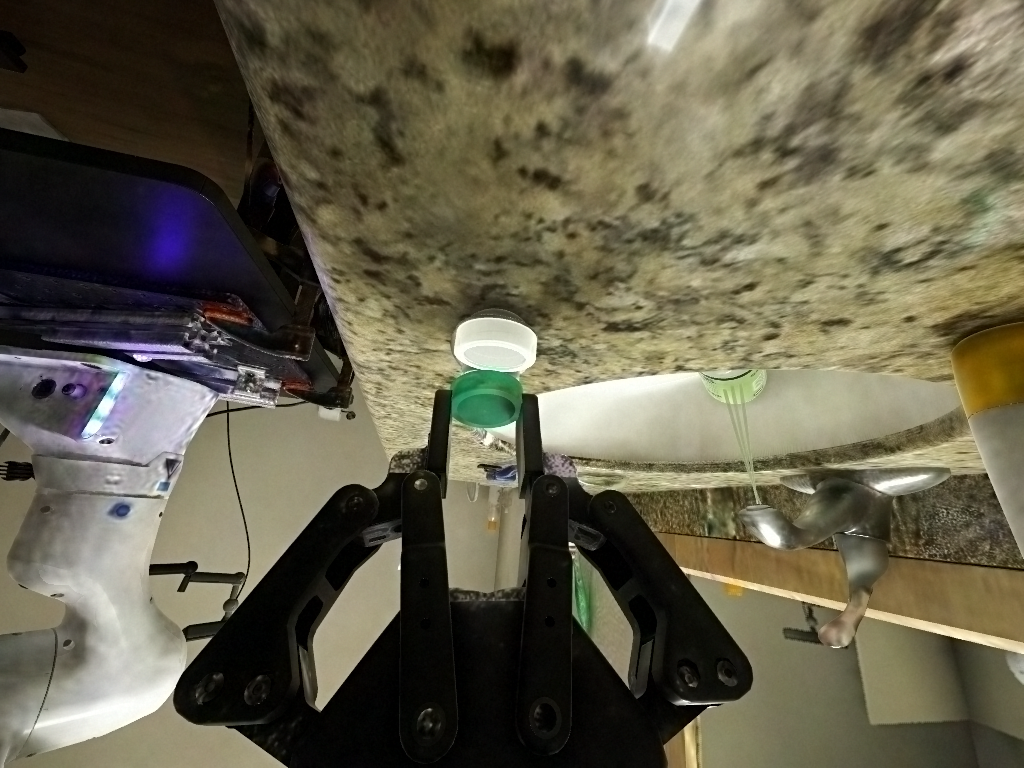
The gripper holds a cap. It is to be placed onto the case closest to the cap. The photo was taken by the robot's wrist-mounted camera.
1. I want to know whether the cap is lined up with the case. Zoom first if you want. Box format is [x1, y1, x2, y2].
[420, 320, 530, 430]
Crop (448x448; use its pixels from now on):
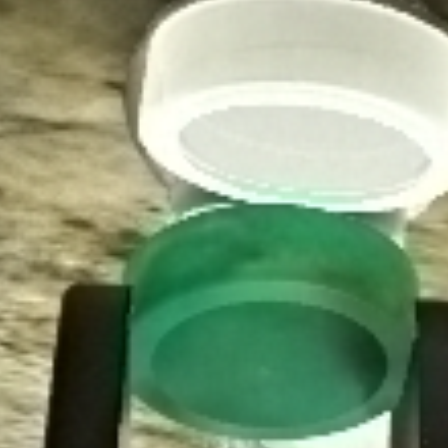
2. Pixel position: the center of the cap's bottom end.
x=271, y=293
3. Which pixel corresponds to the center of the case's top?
x=284, y=241
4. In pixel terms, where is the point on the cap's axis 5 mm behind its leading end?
x=270, y=333
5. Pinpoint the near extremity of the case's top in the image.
x=289, y=200
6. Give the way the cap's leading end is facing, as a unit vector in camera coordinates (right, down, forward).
[-0.02, -0.81, 0.59]
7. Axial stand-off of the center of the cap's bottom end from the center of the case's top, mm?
9.9 mm
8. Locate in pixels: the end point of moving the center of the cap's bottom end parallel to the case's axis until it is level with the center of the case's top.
x=281, y=203
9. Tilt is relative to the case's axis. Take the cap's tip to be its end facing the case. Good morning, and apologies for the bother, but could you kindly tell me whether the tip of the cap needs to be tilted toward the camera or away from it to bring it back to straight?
Toward
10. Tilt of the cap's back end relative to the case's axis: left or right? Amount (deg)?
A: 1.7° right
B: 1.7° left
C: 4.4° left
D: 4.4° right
D
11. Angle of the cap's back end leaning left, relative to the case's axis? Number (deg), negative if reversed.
-4.4
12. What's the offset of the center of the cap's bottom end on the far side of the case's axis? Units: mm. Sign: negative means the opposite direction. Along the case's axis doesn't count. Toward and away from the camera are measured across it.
-12.4
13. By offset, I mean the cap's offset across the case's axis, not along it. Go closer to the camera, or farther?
Farther.
